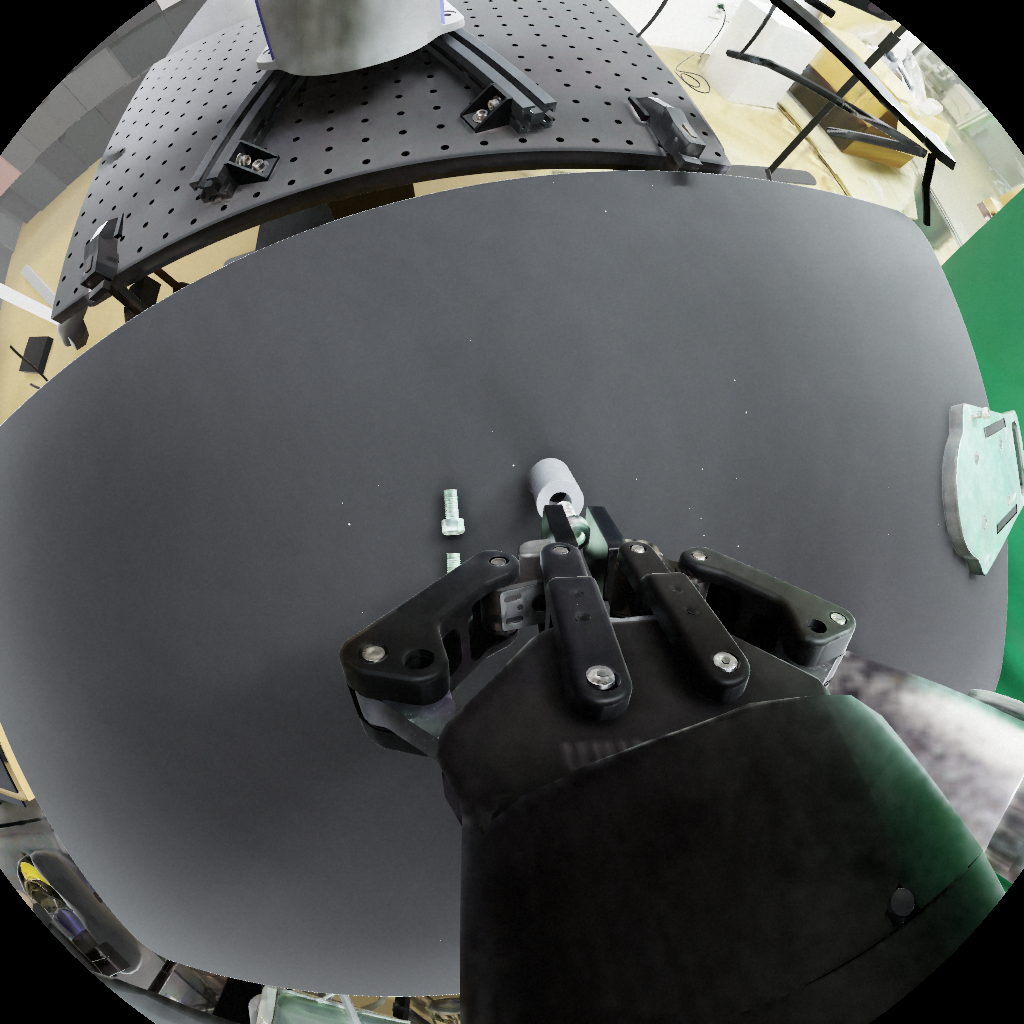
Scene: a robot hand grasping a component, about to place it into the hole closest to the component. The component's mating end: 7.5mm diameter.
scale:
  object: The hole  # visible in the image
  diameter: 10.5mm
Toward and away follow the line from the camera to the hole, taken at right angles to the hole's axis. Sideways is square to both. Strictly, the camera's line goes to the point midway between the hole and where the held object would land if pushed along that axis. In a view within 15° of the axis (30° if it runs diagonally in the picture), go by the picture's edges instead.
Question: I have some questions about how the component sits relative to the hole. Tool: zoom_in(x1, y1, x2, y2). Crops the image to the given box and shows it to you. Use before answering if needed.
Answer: zoom_in(520, 460, 620, 560)
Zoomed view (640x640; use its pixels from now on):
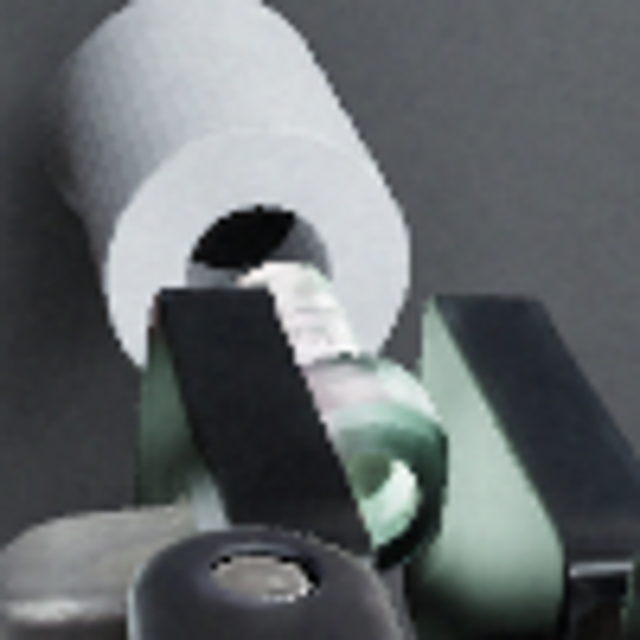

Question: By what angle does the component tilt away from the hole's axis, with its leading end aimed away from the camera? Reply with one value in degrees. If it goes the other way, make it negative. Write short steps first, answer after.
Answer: Leading end at (278, 313)
20 mm back along its center line: (349, 467)
If it were straight, that would be at (331, 440)
The difference has a component of 32.2 px away from the camera
At about 14.76 px/mm, that's 32.2 / 14.76 = 2.2 mm
Its back end leans asin(2.2 / 20) = 6° that way, so its leading end points toward the camera
Answer: -6

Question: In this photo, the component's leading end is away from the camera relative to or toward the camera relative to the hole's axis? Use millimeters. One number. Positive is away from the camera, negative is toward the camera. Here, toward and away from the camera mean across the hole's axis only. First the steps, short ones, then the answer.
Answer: Leading end at (278, 313), hole at (258, 275)
Gap along the axis ≈ 12.9 mm
Pushed straight in, it lands at (250, 243)
Its miss has a component of 32.2 px toward the camera
Scale that way ≈ 12.98 px/mm
Offset = 32.2 / 12.98 = 2.5 mm
Answer: -2.5
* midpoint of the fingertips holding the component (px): (328, 436)
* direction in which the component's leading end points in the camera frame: [-0.11, -0.47, 0.88]
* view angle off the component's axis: 31 deg
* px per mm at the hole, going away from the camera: 12.9
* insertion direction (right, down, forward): [-0.05, -0.39, 0.92]
